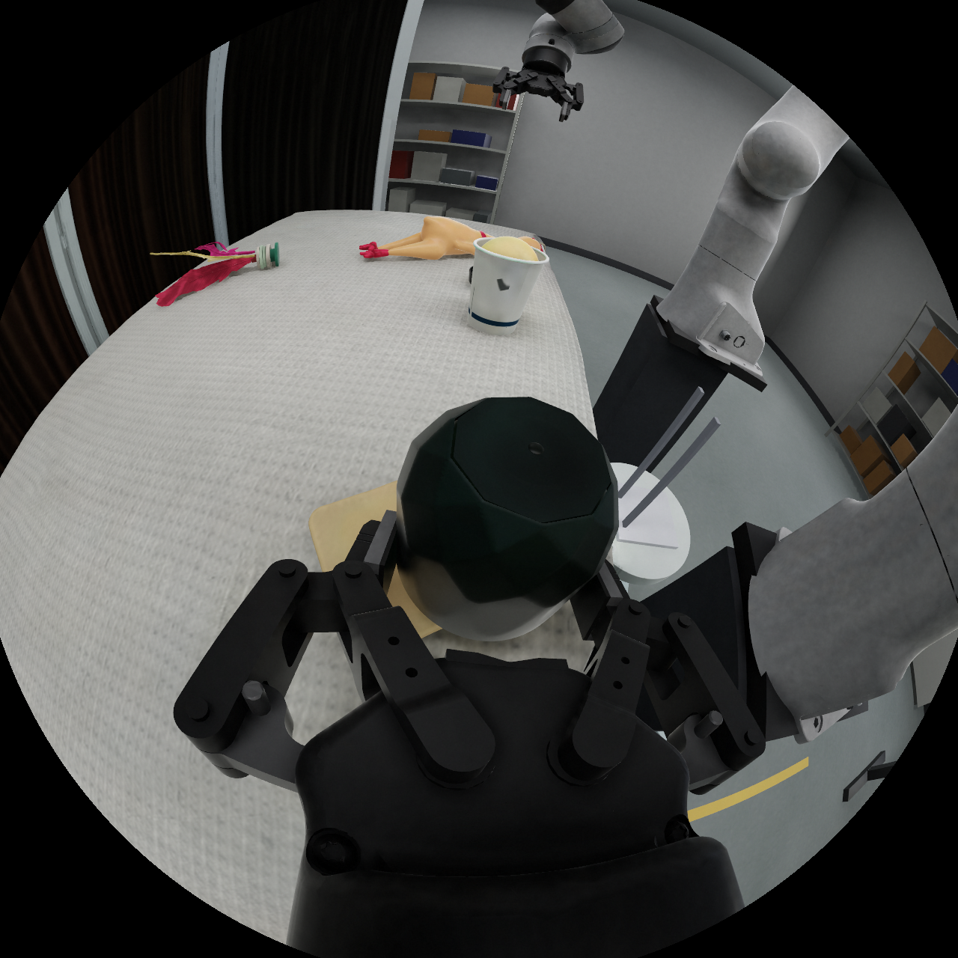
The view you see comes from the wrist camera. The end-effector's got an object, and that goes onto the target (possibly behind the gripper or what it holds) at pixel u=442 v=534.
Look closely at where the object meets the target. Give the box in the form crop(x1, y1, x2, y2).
crop(200, 220, 790, 810)
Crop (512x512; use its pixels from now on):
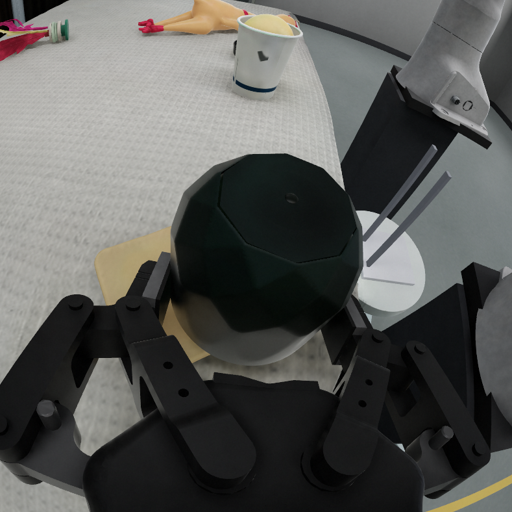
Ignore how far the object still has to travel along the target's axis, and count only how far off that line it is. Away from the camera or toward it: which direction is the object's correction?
Away from the camera.
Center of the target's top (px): (210, 272)
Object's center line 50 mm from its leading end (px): (276, 228)
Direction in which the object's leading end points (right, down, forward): [-0.18, 0.60, 0.78]
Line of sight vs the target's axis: 28 degrees
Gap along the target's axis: 9.8 mm
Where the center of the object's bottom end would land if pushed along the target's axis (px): (244, 296)
